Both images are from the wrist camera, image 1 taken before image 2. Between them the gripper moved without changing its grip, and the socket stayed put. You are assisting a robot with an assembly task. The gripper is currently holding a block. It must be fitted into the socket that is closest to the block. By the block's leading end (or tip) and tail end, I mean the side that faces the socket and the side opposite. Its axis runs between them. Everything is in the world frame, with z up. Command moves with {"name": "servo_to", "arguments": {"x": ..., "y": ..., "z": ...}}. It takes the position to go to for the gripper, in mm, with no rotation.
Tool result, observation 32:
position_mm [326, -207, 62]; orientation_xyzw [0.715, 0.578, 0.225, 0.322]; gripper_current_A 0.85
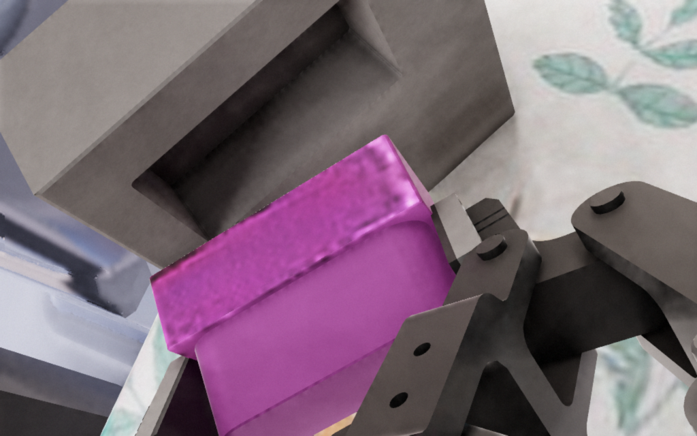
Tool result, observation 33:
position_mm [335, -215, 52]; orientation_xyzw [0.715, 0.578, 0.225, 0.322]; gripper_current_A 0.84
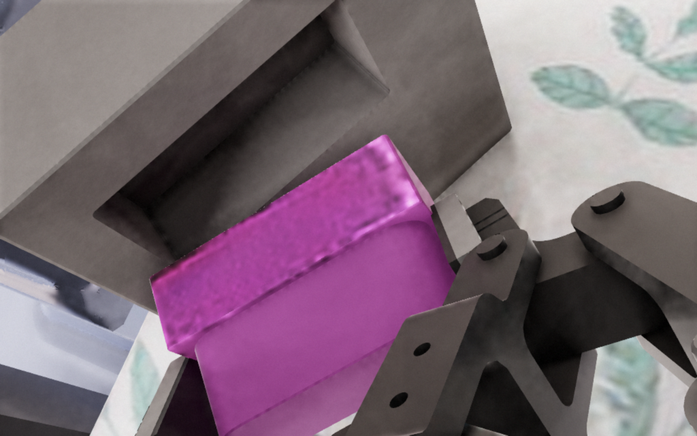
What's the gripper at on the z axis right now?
52 mm
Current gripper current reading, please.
0.84 A
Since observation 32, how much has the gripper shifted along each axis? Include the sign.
[9, -8, -10]
